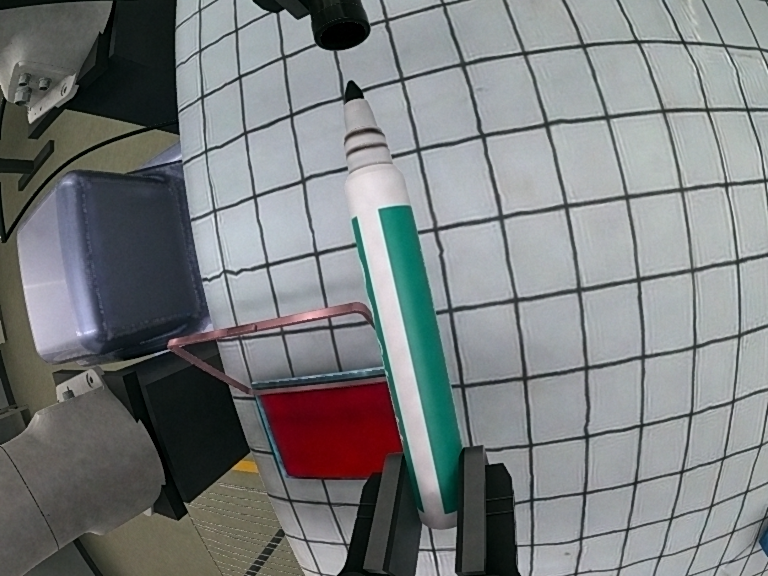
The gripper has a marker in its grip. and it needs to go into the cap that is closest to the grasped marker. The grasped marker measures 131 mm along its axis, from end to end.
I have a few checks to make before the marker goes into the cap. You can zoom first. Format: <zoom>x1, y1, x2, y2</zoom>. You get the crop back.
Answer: <zoom>230, 0, 420, 190</zoom>
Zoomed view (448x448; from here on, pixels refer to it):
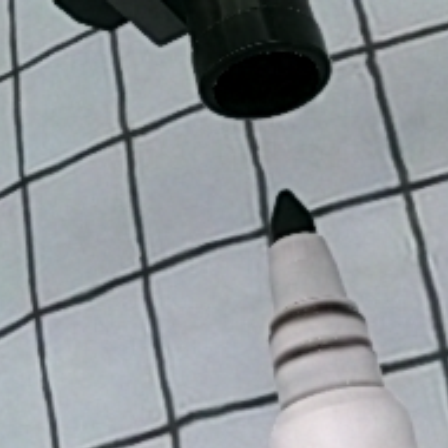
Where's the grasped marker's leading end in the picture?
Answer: (284, 191)
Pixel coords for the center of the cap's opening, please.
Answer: (266, 84)
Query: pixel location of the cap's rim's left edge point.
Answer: (213, 98)
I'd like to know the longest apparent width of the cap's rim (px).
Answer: 108 px
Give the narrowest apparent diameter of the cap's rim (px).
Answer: 59 px
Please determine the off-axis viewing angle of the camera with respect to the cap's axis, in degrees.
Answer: 54 deg
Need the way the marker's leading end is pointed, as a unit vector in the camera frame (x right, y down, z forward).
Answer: [-0.22, -0.98, -0.02]
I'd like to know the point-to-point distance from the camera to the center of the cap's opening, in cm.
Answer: 11.2 cm
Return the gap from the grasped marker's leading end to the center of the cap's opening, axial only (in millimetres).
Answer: 11.4 mm
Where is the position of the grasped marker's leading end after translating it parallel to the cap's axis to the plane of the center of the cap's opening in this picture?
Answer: (266, 119)
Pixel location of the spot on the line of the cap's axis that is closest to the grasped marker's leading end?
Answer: (285, 159)
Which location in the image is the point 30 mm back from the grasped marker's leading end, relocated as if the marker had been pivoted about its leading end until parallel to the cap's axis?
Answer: (338, 415)
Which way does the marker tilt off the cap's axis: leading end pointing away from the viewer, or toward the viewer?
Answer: Away
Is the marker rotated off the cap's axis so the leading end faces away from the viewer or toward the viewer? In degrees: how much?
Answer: Away, 2 deg
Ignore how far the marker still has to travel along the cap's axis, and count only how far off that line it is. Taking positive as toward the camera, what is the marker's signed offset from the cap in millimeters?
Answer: -7.7 mm
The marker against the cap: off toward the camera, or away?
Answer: away
